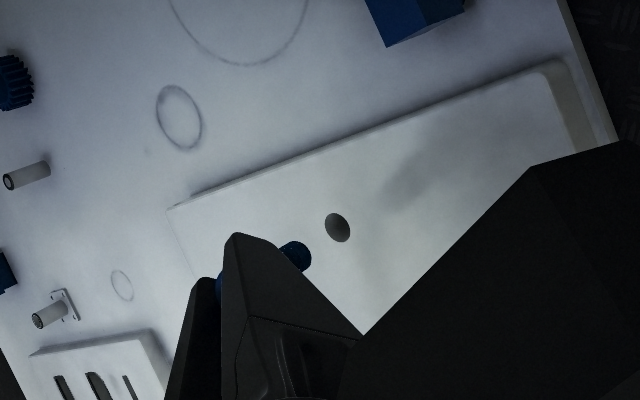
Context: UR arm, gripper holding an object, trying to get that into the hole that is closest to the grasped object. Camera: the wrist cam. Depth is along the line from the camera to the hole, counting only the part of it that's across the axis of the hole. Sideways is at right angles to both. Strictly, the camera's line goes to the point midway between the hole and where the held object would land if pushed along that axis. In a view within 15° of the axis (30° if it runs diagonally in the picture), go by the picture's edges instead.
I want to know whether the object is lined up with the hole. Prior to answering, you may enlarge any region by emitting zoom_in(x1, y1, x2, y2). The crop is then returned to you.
zoom_in(240, 150, 430, 340)
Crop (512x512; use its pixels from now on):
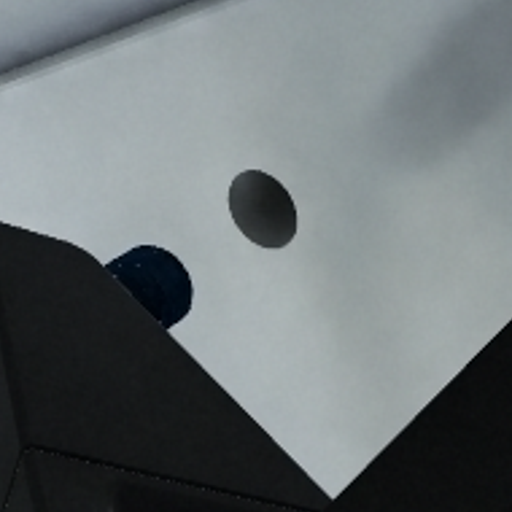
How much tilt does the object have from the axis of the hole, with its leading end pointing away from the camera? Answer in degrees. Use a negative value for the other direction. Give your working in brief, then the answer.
If it were straight, the object would be seen about 48° from end-on
It's seen about 34° from end-on
Its rear end leans 48 - 34 = 14° toward the camera, so its leading end points away from the camera
Answer: +14
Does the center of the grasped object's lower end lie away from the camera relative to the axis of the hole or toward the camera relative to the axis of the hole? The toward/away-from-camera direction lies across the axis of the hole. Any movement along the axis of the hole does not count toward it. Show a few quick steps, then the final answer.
Leading end at [154, 285], hole at [261, 210]
Gap along the axis ≈ 27.7 mm
Pushed straight in, it lands at [320, 177]
Its miss has a component of 67.0 px toward the camera
Scale that way ≈ 6.85 px/mm
Offset = 67.0 / 6.85 = 9.8 mm
Answer: toward
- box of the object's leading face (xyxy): [116, 243, 193, 327]
